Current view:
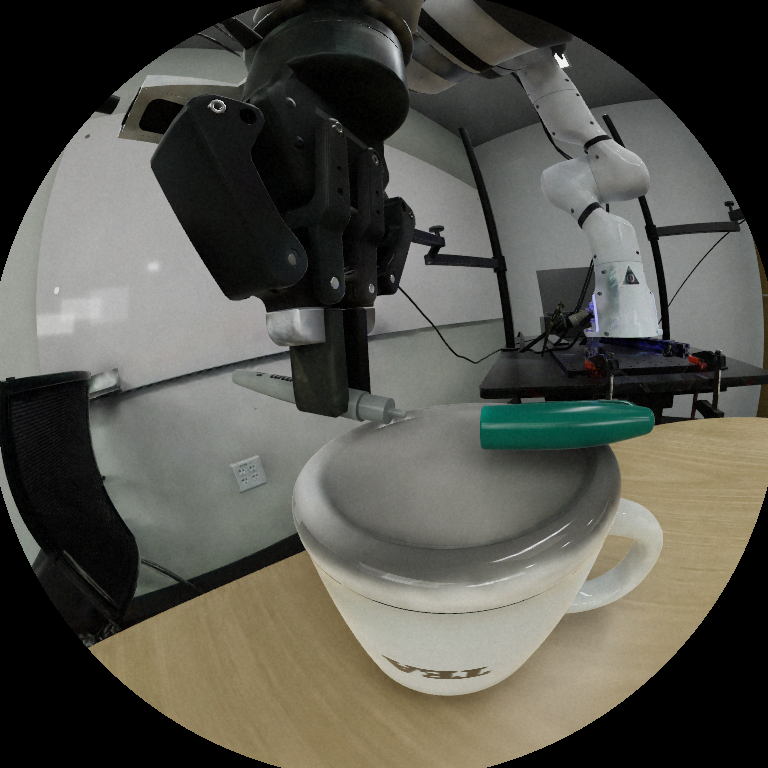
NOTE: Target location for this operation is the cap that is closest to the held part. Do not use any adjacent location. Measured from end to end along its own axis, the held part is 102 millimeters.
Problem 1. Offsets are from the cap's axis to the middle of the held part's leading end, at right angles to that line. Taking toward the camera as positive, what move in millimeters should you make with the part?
6.5 mm
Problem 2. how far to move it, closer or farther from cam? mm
closer, 6.5 mm
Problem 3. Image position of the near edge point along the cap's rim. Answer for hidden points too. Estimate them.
(480, 428)
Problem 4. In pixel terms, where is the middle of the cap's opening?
(483, 427)
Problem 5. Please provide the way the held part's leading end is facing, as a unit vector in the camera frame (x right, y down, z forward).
[0.88, 0.15, -0.44]
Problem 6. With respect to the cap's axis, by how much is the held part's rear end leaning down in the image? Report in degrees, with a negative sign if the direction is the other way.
-11
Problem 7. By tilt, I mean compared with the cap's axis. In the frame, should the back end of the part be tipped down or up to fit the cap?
down
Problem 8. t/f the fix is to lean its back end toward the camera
false
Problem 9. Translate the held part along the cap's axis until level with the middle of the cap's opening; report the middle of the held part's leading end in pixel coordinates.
(485, 414)
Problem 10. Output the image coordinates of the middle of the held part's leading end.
(406, 415)
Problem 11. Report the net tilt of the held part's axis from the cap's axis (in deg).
11 degrees
